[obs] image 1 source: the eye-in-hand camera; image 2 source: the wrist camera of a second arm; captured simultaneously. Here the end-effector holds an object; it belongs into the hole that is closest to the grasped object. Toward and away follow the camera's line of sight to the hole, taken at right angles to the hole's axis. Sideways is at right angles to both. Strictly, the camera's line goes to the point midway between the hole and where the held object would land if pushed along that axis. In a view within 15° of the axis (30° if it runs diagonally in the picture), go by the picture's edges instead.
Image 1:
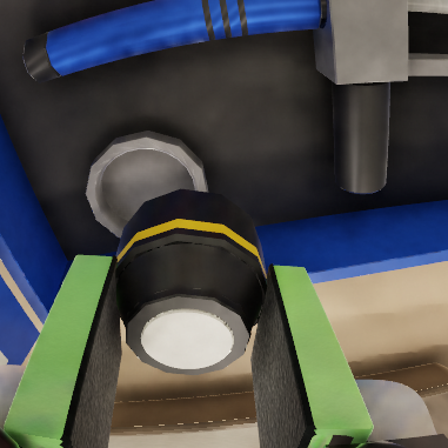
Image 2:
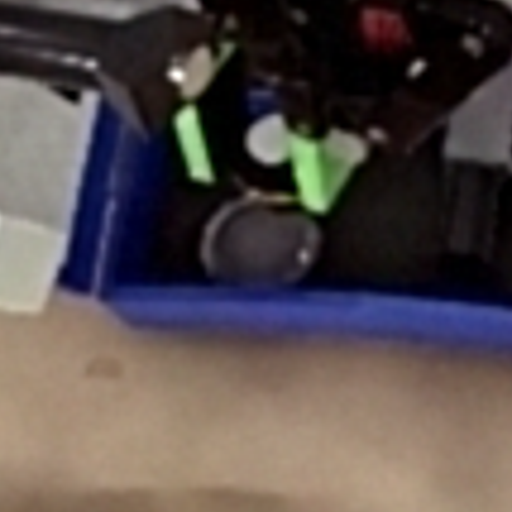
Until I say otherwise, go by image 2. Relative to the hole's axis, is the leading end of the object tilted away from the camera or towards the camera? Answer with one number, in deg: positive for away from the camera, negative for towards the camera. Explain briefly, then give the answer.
Leading end at [291, 173]
20 mm back along its center line: [278, 145]
If it were straight, that would be at [280, 145]
The difference has a component of 1.0 px away from the camera
At about 3.0 px/mm, that's 1.0 / 3.0 = 0.3 mm
Its rear end leans asin(0.3 / 20) = 1° that way, so its leading end points towards the camera
Answer: -1
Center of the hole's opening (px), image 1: [146, 195]
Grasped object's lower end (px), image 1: [190, 248]
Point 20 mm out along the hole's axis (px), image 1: [138, 231]
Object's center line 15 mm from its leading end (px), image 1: [188, 299]
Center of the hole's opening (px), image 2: [259, 243]
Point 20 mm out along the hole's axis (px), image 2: [247, 222]
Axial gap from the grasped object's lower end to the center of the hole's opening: 42.8 mm
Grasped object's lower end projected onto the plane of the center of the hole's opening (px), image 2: [313, 223]
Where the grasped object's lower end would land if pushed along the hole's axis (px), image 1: [192, 161]
